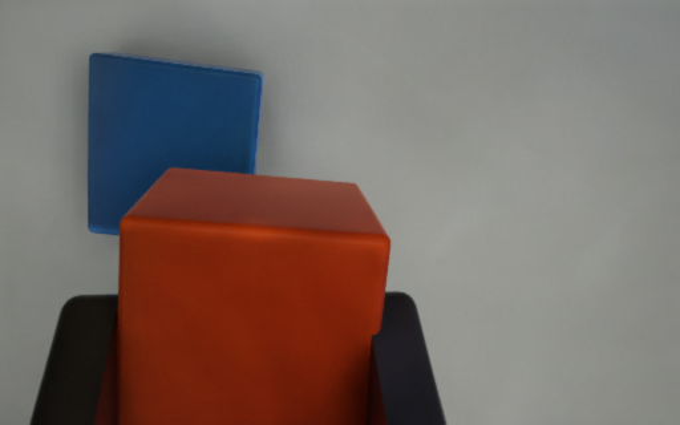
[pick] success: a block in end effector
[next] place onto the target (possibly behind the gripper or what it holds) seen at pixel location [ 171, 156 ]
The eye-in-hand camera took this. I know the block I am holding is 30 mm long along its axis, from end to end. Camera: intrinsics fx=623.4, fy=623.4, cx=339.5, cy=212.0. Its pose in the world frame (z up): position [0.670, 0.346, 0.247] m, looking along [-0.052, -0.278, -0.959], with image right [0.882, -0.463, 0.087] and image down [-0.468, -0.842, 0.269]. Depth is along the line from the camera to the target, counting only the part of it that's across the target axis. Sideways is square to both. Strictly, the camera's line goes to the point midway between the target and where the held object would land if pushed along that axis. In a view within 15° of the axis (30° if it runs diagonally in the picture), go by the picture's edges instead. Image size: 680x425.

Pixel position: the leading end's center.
[257, 266]

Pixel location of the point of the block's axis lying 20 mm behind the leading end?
[252, 318]

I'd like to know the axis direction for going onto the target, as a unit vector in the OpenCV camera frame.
[-0.09, -0.27, 0.96]

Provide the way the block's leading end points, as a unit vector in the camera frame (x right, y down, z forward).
[-0.10, -0.25, 0.96]

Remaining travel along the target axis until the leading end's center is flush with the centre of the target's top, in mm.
Can't tell exactly from nearly end-on: about 12 to 25 mm. A look from the side would settle it.

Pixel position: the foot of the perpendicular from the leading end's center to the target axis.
[147, 181]

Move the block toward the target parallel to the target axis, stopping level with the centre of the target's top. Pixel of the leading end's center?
[261, 228]

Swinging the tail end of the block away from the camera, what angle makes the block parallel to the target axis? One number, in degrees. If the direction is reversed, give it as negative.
1

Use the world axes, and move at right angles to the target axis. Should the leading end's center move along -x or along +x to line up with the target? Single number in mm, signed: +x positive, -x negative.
-7.4

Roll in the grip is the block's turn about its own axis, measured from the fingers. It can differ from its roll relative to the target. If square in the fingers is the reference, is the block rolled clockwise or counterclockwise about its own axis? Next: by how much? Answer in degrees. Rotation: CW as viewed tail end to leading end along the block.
4 degrees clockwise

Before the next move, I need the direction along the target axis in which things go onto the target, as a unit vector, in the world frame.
[0.00, 0.00, -1.00]

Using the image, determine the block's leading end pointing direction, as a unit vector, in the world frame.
[-0.02, -0.02, -1.00]

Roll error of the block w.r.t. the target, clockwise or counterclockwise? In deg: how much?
1 degree counterclockwise

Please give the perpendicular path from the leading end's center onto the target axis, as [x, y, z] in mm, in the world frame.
[-7.4, 19.7, 0.0]

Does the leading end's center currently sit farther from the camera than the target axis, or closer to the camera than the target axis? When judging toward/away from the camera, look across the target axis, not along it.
Farther

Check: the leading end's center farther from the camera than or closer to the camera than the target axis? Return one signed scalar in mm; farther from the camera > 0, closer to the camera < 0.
6.1

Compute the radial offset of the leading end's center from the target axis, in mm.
21.1
